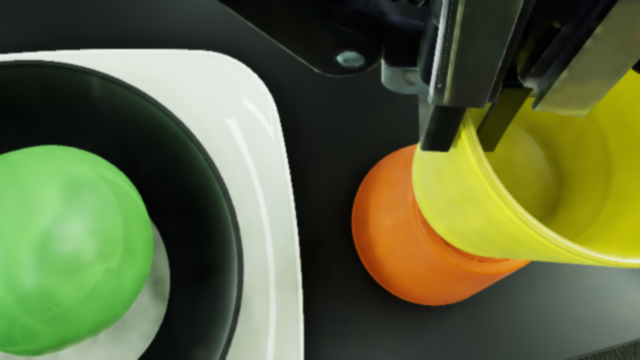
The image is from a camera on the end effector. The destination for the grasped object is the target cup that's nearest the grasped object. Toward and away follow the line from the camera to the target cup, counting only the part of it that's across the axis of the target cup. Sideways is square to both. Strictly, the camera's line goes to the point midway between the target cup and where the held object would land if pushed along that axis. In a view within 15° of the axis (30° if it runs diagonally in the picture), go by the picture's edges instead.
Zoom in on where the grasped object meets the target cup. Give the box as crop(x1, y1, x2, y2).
crop(320, 0, 640, 320)
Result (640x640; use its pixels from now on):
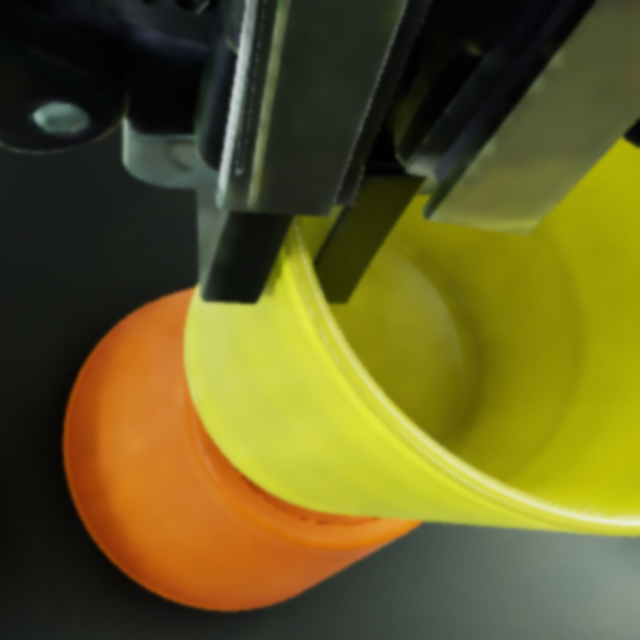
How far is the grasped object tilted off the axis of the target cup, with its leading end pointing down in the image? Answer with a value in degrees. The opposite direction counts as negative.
+1
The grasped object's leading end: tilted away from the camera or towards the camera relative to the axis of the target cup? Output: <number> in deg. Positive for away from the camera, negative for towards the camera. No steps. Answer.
-5
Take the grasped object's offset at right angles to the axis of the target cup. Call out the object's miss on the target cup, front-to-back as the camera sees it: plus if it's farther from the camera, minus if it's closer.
-1.0 mm
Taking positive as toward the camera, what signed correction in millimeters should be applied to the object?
-1.0 mm
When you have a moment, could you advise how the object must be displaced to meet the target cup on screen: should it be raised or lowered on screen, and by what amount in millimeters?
Lowered, 6.4 mm
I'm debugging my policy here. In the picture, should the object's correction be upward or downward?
Downward
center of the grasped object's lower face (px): (333, 359)
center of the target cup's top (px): (335, 398)
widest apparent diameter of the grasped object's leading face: 315 px
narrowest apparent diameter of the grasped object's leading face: 286 px
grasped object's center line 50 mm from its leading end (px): (468, 278)
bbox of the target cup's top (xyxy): [188, 254, 478, 548]
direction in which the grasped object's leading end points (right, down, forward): [-0.14, 0.22, 0.96]
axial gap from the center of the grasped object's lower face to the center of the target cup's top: 11.1 mm
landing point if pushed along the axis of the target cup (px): (314, 369)
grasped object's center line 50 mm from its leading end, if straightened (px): (449, 297)
